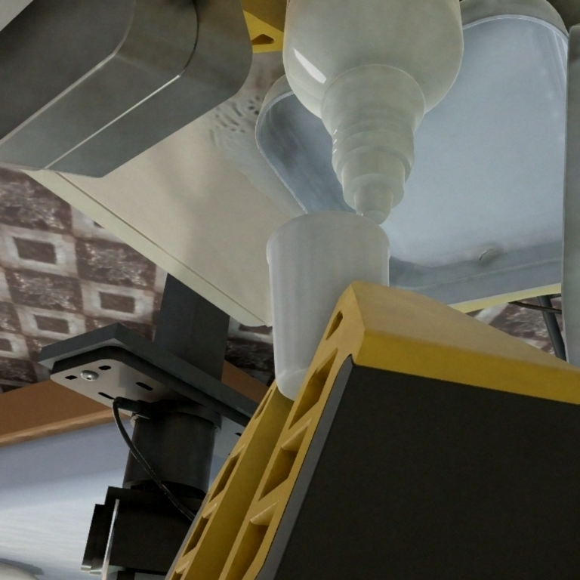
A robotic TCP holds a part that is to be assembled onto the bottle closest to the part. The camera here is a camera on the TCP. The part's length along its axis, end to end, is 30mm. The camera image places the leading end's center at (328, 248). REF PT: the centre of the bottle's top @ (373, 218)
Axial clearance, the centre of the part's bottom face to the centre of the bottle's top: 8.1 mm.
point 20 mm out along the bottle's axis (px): (373, 301)
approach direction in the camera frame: [0.07, -0.85, 0.53]
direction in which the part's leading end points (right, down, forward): [0.00, -0.85, 0.53]
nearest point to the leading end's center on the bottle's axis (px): (373, 250)
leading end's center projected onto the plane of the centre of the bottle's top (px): (329, 216)
